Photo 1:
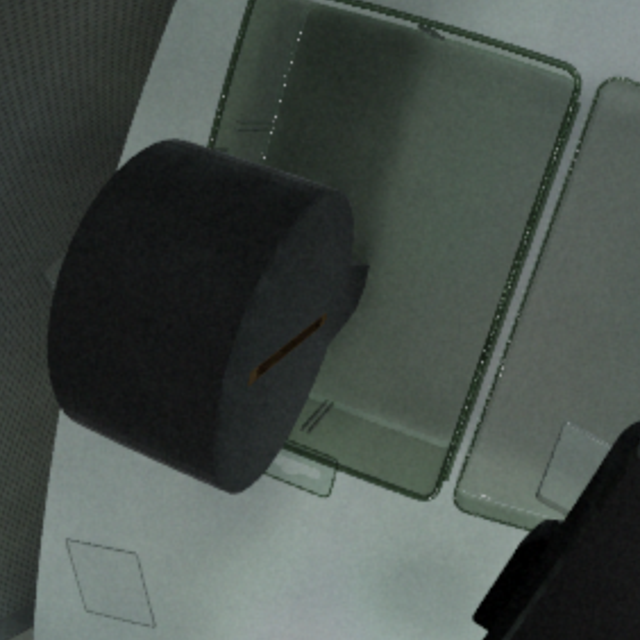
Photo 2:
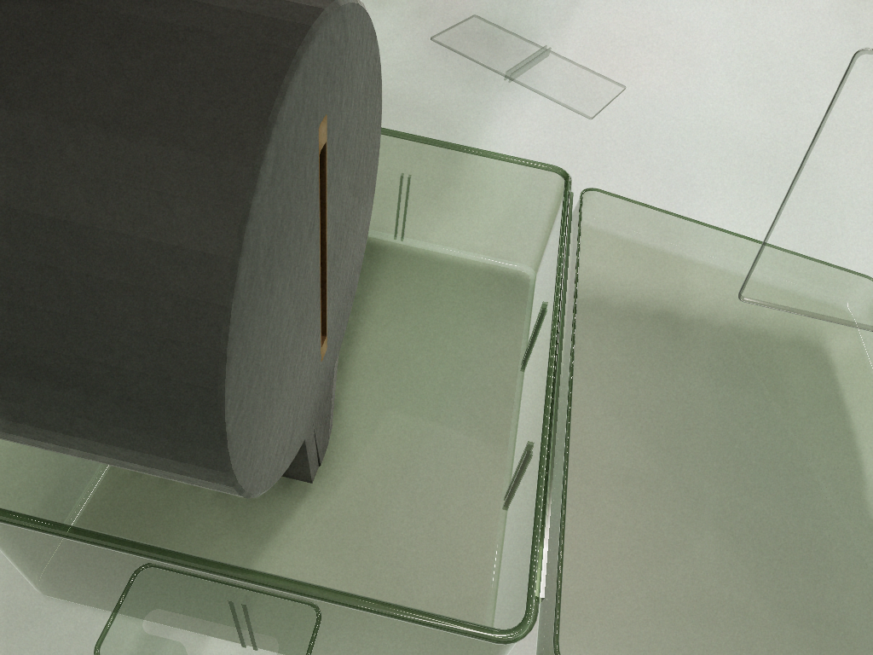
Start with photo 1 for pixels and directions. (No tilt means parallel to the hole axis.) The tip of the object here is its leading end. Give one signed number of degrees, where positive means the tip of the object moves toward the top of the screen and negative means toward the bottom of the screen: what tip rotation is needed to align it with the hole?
-10.4
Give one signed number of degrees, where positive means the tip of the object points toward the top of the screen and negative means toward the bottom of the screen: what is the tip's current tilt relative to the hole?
10.4
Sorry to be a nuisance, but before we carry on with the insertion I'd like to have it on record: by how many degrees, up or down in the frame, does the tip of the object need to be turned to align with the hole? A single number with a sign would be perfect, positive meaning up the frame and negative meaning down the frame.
-10.4°
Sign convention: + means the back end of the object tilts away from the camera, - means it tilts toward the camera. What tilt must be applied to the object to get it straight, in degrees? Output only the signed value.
+2.5
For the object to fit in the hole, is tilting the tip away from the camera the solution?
No
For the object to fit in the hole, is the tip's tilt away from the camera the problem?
Yes
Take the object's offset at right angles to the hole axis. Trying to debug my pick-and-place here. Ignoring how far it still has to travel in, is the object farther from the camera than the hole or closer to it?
Closer
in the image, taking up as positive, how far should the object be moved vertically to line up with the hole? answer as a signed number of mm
+3.7 mm
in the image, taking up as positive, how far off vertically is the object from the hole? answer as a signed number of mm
-3.7 mm
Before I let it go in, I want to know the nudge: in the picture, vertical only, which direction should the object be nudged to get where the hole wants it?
Up
